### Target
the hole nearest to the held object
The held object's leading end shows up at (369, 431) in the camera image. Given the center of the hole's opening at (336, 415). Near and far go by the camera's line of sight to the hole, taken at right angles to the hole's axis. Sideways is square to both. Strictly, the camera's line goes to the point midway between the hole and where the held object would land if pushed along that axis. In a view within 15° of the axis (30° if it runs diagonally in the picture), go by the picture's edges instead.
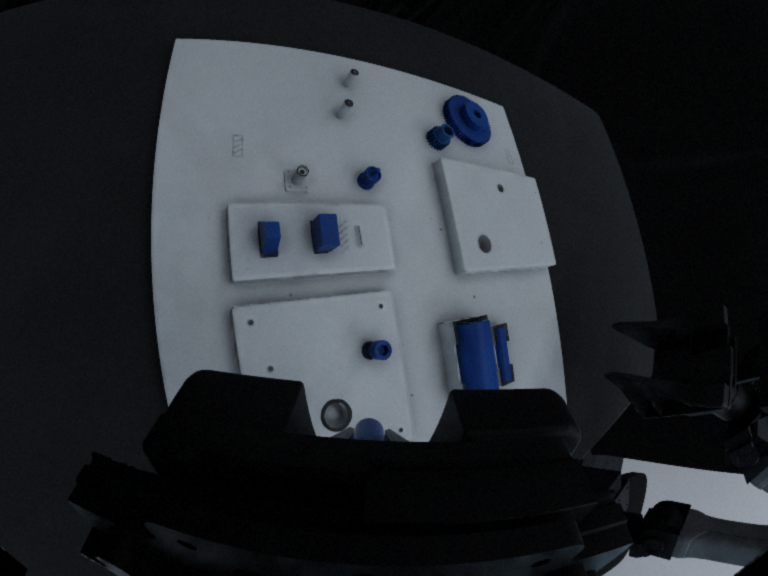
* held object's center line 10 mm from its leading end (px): (369, 437)
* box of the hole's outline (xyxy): [324, 402, 348, 428]
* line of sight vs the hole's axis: 24 deg
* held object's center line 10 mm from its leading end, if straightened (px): (377, 435)
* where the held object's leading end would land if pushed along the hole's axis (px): (341, 419)
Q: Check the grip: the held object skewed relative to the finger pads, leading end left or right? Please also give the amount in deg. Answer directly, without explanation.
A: 0 deg
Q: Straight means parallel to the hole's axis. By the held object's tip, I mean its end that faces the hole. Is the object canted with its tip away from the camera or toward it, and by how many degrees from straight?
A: Tip away from the camera, 23°
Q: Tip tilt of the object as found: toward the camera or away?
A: As found, the tip is tilted 23° away from the camera.
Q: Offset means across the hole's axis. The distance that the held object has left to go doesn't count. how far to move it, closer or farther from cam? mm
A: closer, 4.1 mm
